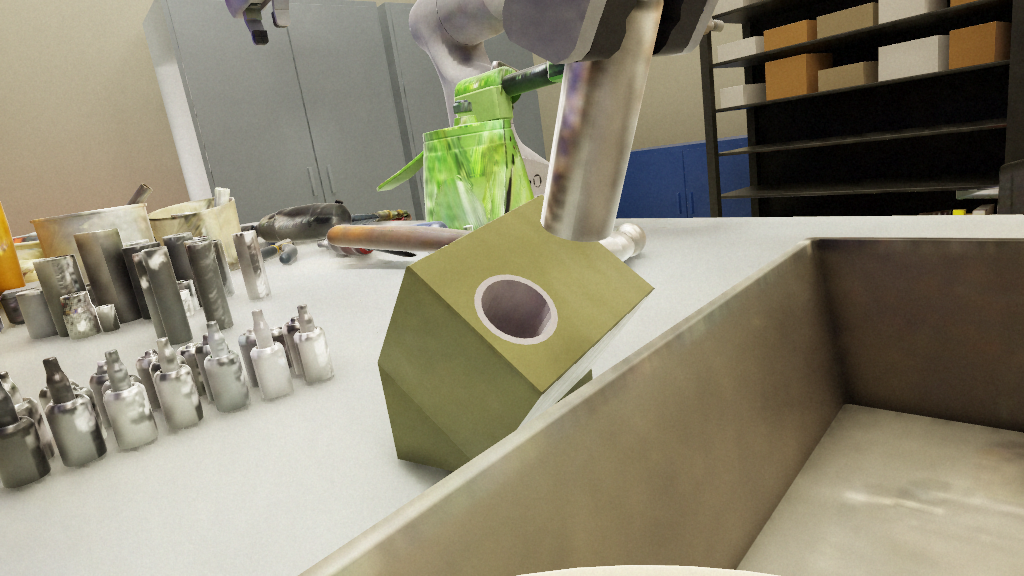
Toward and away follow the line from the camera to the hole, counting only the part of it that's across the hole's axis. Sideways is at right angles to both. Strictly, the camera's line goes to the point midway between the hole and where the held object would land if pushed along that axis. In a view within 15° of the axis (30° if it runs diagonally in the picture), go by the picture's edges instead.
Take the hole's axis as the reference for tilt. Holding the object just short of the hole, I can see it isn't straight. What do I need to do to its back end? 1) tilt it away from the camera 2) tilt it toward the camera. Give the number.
2
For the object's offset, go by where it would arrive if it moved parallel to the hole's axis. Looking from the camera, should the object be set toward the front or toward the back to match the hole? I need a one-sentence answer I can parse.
It should be set toward the front.
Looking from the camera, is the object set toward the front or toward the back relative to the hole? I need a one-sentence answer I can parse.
It is set toward the back.
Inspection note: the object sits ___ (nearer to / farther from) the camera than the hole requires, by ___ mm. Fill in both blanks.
Farther from, 8 mm
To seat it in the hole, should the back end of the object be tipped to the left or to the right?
right
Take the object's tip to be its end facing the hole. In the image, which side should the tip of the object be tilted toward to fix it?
Left
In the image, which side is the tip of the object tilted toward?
Right
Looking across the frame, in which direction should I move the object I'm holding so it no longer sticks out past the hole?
To the left.
